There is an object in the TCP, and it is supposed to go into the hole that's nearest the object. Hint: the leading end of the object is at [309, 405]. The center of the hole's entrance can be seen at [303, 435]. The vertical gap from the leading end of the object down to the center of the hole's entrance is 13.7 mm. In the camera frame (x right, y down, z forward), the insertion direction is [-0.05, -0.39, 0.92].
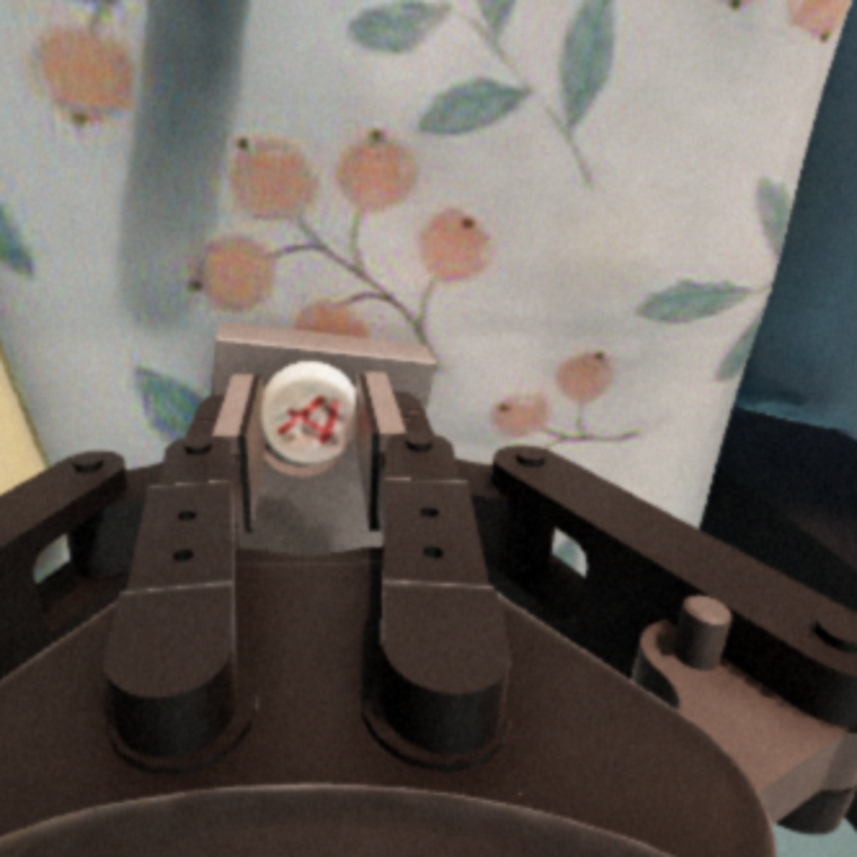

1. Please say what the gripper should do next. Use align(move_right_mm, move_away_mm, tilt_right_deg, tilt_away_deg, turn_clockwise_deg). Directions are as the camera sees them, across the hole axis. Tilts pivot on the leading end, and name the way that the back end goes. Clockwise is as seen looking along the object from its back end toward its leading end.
align(-2.7, 14.8, 3, -1, 0)

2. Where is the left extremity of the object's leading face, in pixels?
[262, 409]

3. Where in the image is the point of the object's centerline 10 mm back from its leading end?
[309, 422]

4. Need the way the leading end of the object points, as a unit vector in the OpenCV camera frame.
[0.00, -0.41, 0.91]

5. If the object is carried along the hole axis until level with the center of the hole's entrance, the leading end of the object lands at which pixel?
[307, 385]

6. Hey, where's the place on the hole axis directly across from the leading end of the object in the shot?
[305, 458]
